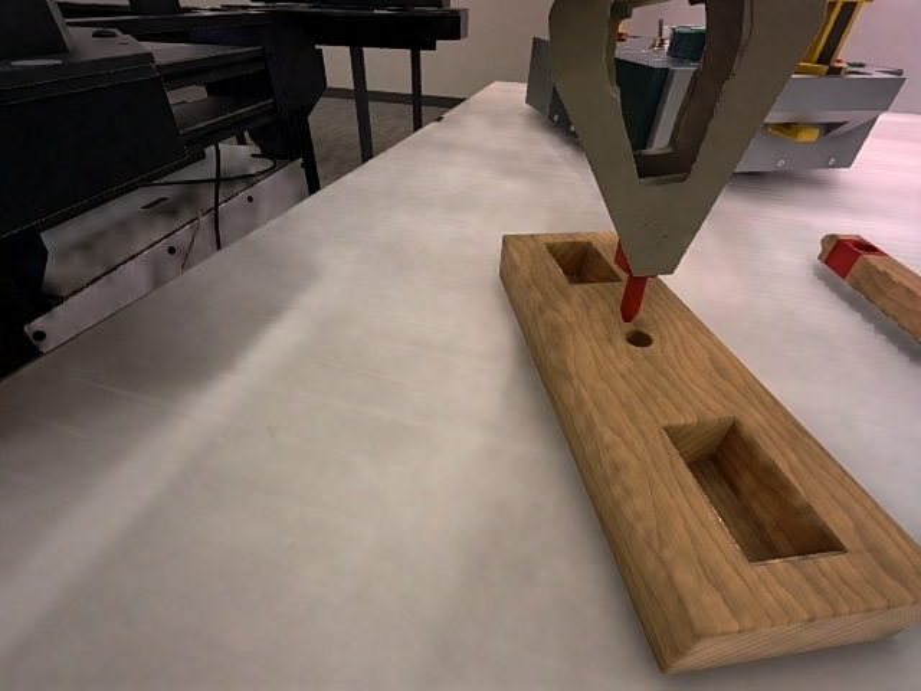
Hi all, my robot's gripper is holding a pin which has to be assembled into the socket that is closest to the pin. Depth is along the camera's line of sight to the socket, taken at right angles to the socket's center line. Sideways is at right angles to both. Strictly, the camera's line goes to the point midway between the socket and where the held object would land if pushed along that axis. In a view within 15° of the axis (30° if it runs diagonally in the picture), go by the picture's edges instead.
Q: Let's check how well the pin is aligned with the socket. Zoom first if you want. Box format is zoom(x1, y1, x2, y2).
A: zoom(540, 240, 690, 390)
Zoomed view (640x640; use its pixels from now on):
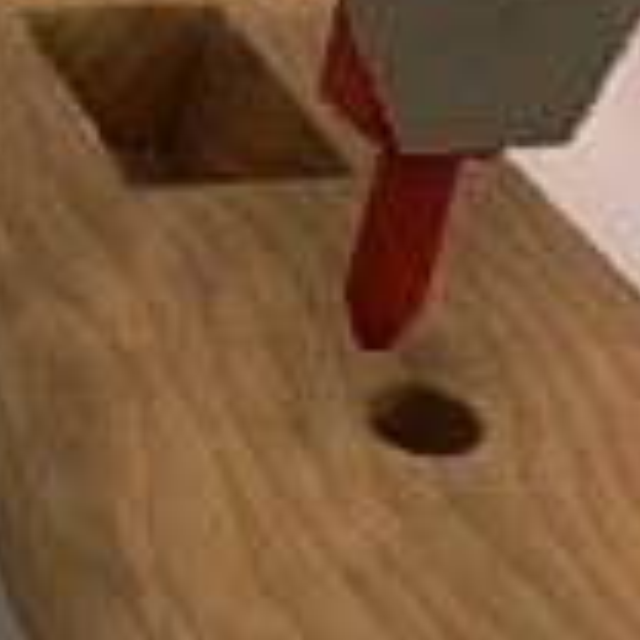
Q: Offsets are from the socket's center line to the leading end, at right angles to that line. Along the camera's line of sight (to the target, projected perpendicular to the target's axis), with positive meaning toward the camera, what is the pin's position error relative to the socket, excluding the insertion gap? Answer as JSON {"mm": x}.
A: {"mm": -3.2}
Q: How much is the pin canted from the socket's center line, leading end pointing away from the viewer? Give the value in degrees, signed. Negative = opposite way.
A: -4.4
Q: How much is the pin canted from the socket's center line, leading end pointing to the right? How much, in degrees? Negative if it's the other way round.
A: 3.2
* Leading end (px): [372, 346]
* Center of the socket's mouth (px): [419, 418]
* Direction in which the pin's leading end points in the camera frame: [-0.01, 0.83, 0.55]
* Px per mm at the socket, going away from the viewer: 6.4
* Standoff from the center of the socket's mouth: 3.9 mm
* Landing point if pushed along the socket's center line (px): [360, 381]
